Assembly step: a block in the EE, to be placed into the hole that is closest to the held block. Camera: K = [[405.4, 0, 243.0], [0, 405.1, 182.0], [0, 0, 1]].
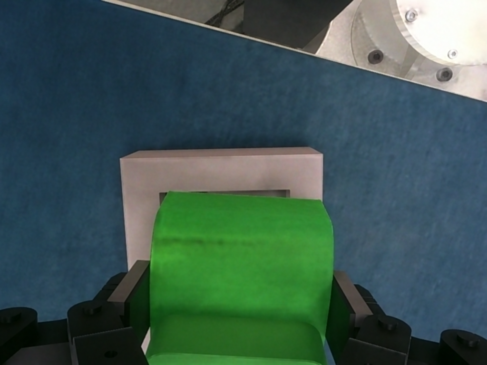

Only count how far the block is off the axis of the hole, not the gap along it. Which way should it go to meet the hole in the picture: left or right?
Left

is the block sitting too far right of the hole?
yes

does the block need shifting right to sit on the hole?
no

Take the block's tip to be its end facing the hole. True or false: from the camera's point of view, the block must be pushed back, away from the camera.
True

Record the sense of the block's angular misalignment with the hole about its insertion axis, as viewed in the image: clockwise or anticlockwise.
clockwise

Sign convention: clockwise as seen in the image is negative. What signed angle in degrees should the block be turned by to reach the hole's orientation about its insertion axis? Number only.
4.5

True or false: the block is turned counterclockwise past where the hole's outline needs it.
False

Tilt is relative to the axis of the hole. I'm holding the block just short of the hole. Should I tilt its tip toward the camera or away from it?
Away from the camera.

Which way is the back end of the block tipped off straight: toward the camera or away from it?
The back end is tipped away from the camera.
